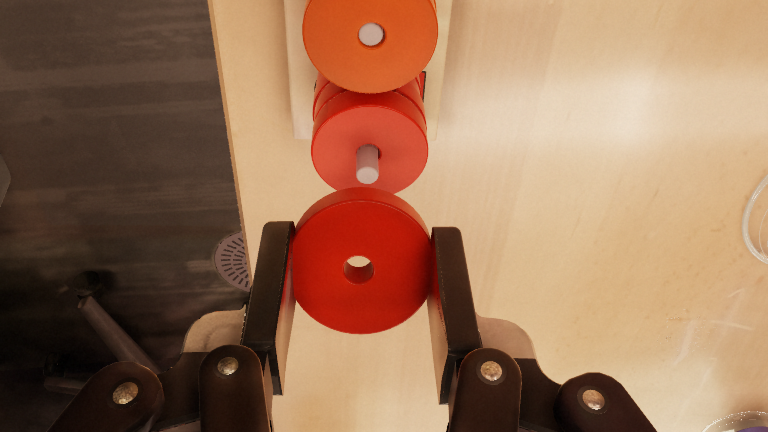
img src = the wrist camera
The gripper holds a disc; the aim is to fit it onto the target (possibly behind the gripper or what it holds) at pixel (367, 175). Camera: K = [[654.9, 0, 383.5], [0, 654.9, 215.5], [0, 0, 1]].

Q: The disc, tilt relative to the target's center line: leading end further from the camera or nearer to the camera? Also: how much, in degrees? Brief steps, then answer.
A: Leading end at [361, 253]
10 mm back along its center line: [361, 269]
If it were straight, that would be at [361, 282]
The difference has a component of 10.2 px nearer to the camera
At about 2.7 px/mm, that's 10.2 / 2.7 = 3.8 mm
Its tail end leans asin(3.8 / 10) = 22° that way, so its leading end points further from the camera
=> further, 22°
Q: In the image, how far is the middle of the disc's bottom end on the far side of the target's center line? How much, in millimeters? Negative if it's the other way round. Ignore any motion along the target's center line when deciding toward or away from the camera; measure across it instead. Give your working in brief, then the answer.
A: Leading end at [361, 253], target at [367, 175]
Gap along the axis ≈ 34.4 mm
Pushed straight on, it lands at [361, 170]
Its miss has a component of 5.2 px nearer to the camera
Scale that way ≈ 2.58 px/mm
Offset = 5.2 / 2.58 = 2.0 mm
=> -2.0
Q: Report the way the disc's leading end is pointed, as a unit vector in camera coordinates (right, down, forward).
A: [-0.03, -0.35, 0.94]
